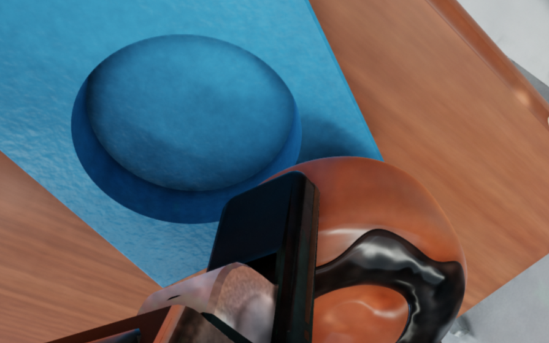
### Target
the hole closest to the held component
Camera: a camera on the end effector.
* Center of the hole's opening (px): [192, 142]
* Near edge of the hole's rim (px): [168, 34]
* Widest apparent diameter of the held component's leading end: 217 px
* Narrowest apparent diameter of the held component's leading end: 155 px
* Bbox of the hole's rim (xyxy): [71, 34, 301, 223]
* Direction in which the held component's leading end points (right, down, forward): [-0.14, -0.55, 0.82]
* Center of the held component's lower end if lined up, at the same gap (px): [188, 200]
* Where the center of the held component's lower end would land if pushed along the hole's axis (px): [313, 186]
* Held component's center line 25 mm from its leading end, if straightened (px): [353, 325]

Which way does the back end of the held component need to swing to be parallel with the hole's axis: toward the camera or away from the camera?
Away

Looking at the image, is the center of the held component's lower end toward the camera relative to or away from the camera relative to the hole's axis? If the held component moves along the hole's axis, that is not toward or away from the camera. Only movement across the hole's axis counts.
Away

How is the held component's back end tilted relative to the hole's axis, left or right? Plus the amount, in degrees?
Left, 1°
